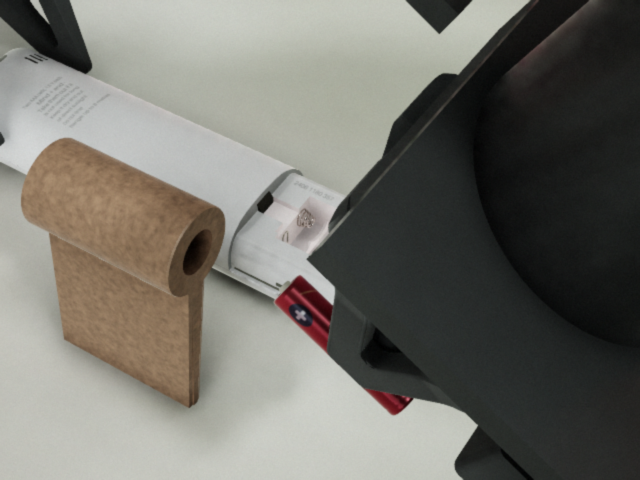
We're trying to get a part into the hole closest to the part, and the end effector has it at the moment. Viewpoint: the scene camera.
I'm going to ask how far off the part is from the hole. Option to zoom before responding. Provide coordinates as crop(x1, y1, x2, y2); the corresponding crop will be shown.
crop(80, 120, 370, 410)
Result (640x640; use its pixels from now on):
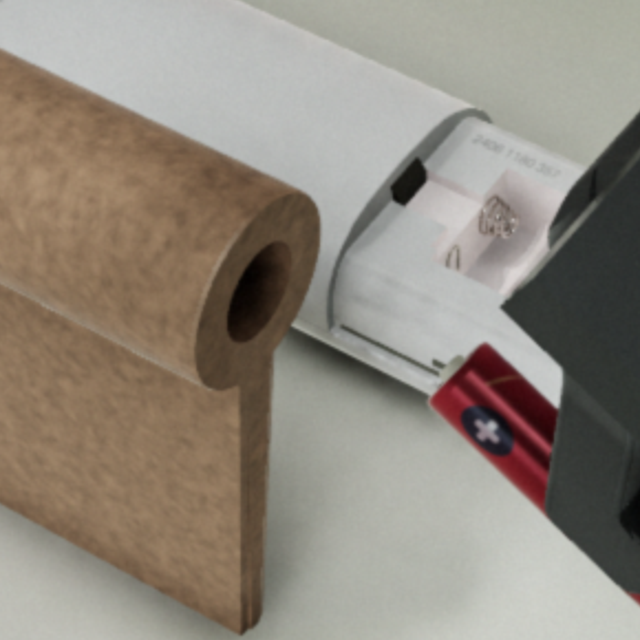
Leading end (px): (447, 364)
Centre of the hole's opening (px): (259, 292)
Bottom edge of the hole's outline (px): (234, 342)
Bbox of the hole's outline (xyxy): [227, 241, 291, 343]
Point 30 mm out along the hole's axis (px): (465, 393)
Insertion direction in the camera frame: [-0.86, -0.40, 0.33]
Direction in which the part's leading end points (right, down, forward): [-0.72, -0.69, -0.04]
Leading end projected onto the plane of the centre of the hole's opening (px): (242, 263)

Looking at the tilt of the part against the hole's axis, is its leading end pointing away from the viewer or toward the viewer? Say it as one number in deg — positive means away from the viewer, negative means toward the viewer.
-22

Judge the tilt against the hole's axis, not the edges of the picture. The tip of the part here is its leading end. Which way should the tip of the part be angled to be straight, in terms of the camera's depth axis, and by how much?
Away from the camera, 22°

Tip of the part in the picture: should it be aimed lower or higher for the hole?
lower

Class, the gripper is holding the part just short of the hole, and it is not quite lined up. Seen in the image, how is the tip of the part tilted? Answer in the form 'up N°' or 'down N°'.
up 17°

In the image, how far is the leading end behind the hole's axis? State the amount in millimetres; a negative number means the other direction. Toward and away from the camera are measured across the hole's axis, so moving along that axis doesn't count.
-8

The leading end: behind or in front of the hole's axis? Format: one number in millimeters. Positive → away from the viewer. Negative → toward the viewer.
-8
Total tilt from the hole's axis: 28 degrees
